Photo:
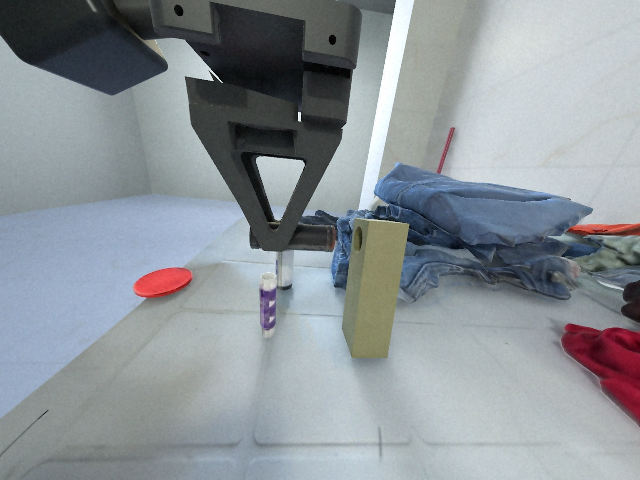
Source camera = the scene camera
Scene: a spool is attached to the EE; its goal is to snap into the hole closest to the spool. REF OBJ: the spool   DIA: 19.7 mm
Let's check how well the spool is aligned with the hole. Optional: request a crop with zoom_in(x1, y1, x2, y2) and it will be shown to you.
zoom_in(210, 170, 390, 350)
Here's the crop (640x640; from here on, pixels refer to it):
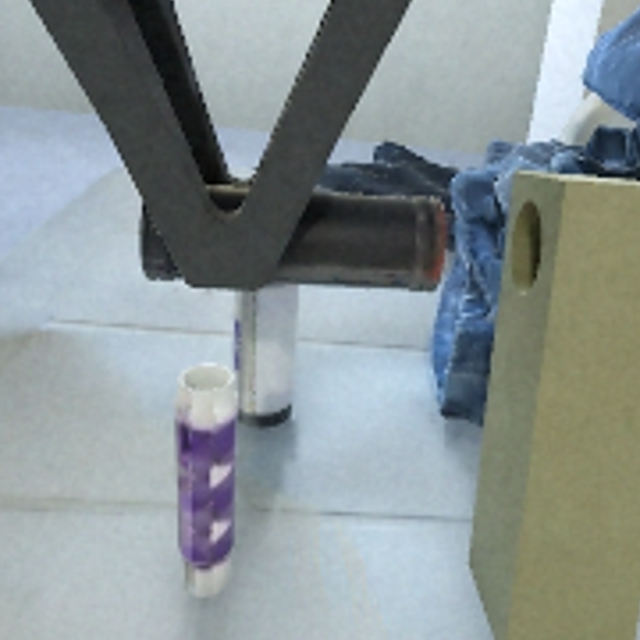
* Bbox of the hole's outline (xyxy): [511, 200, 542, 294]
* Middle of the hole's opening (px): (525, 247)
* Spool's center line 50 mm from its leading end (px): (188, 232)
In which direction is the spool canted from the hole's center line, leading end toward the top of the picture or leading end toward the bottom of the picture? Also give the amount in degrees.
Up, 1.1 deg
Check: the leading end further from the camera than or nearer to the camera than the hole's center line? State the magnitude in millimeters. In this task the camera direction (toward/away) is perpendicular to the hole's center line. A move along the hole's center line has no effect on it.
Can't tell exactly from this view: somewhere between 13.0 mm nearer and 2.0 mm nearer. A closer look or another angle would help.
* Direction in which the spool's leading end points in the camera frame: [0.99, 0.05, 0.13]
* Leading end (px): (436, 245)
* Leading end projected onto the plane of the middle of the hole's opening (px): (531, 252)
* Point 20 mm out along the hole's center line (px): (435, 240)
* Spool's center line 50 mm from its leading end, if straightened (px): (189, 227)
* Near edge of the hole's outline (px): (541, 248)
